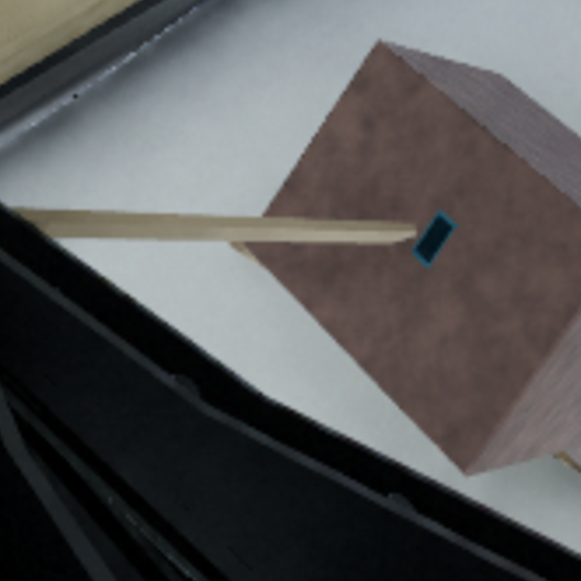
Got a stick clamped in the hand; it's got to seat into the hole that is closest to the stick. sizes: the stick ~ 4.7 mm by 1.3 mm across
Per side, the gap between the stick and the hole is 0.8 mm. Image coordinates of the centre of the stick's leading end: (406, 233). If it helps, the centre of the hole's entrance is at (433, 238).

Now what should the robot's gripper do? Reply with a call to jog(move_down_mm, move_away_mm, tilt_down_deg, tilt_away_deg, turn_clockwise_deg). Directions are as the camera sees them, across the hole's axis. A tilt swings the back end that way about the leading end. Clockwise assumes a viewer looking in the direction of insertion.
jog(0.5, 0.4, -1, 0, -34)
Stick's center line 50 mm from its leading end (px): (181, 227)
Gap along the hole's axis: 8.7 mm
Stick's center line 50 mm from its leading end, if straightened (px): (181, 221)
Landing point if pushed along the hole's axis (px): (436, 234)
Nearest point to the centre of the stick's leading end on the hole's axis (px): (404, 237)
